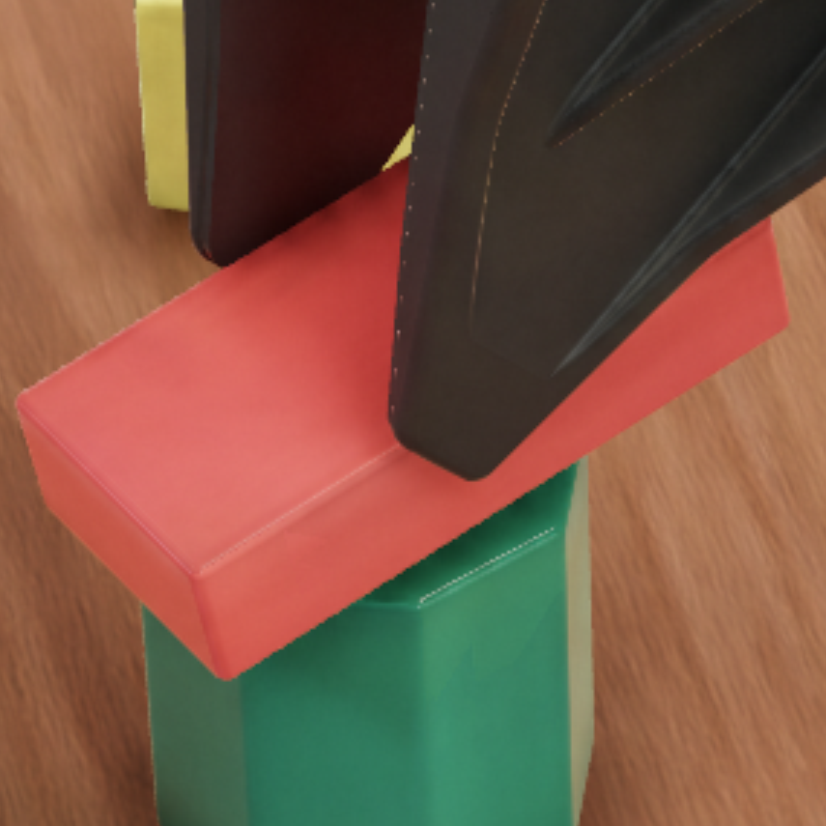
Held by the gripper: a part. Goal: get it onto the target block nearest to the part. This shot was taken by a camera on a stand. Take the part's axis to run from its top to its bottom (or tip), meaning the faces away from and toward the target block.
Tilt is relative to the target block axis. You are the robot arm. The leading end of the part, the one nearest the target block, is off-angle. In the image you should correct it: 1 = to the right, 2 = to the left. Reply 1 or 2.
2
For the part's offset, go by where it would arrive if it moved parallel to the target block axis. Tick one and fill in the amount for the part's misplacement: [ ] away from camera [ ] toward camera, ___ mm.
Toward camera, 3.6 mm
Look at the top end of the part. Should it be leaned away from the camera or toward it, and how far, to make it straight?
Away from the camera, 5 degrees
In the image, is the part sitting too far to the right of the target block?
Yes
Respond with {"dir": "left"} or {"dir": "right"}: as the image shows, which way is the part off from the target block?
{"dir": "right"}
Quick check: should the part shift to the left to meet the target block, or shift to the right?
It should shift to the left.
